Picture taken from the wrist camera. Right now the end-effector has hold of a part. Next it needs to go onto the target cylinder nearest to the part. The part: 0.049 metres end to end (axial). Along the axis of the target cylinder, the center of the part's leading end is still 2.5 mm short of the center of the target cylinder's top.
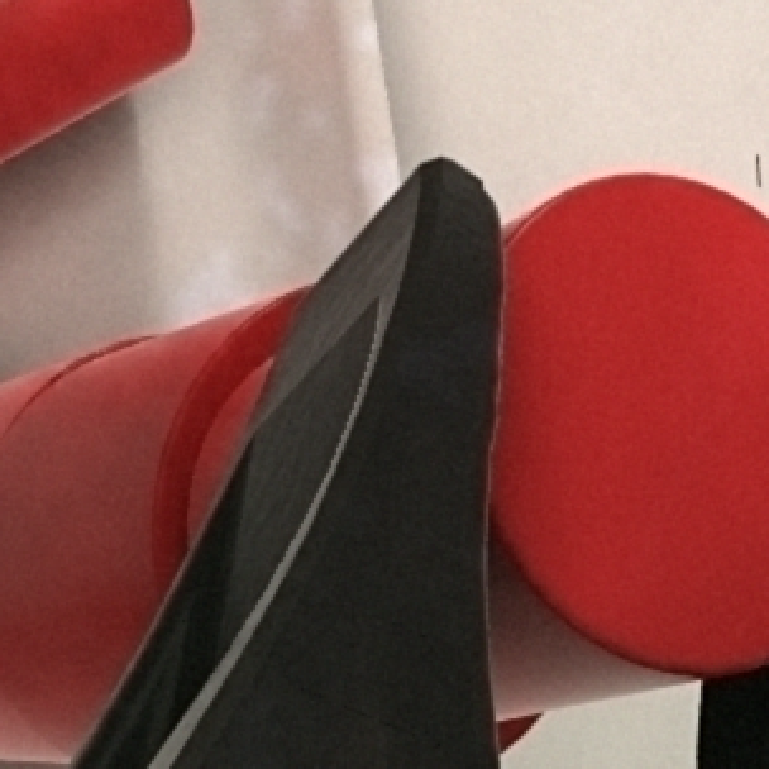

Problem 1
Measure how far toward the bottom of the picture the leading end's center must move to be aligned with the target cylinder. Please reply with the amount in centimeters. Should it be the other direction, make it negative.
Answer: 0.0
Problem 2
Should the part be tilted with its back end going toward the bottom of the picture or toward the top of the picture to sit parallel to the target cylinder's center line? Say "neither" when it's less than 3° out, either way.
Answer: Down
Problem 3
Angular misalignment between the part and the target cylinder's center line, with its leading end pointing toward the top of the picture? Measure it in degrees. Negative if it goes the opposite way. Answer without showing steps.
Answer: -5.8
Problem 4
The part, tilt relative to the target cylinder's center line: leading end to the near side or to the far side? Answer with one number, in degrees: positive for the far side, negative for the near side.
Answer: 1.4
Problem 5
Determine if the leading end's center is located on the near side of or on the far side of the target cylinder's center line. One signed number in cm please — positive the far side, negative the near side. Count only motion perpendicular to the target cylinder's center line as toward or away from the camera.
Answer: -0.3
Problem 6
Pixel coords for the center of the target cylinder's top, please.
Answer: x=394, y=525
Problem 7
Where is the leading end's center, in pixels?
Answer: x=377, y=530
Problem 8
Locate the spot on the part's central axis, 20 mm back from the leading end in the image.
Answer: x=487, y=488
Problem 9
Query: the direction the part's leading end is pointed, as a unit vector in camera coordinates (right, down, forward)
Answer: [-0.50, 0.34, 0.79]
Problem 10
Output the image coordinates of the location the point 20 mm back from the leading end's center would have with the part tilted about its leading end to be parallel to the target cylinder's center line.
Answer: x=496, y=513
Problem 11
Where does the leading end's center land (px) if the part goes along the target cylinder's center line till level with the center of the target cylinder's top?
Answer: x=363, y=532
